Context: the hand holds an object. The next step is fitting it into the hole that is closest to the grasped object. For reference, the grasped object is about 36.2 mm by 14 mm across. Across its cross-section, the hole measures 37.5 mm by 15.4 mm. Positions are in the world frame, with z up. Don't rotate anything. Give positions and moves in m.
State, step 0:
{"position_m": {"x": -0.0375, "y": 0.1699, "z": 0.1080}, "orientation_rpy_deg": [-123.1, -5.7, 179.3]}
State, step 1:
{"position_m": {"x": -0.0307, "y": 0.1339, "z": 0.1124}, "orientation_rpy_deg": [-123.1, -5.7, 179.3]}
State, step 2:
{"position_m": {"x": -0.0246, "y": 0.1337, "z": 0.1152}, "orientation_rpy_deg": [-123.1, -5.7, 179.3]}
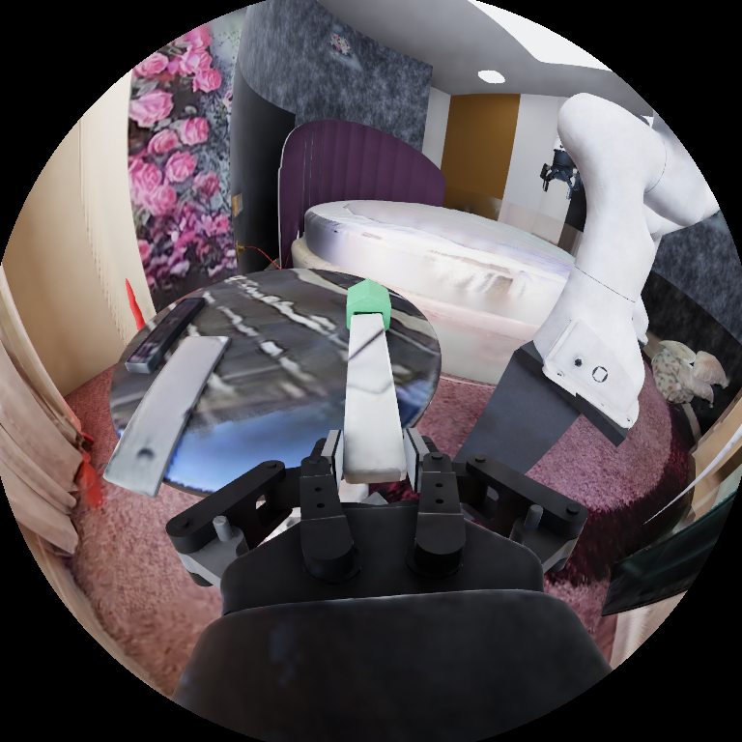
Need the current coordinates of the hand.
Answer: {"x": -0.0246, "y": 0.1337, "z": 0.1152}
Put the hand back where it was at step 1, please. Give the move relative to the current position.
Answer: {"x": -0.0061, "y": 0.0002, "z": -0.0028}
